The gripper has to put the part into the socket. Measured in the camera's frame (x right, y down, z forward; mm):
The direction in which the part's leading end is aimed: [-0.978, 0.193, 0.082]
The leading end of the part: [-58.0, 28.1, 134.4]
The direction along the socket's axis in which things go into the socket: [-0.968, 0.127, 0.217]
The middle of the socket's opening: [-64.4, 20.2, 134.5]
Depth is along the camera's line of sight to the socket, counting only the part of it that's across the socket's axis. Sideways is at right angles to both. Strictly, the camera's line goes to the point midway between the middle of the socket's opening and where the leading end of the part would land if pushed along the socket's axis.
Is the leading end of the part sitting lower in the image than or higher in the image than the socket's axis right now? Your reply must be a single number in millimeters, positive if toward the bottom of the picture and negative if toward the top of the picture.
8

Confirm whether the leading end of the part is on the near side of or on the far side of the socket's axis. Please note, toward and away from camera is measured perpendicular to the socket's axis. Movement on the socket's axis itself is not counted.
far side

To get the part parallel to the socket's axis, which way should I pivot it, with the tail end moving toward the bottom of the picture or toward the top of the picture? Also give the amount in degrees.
down, 5°

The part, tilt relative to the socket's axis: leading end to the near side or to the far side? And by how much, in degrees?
near side, 7°
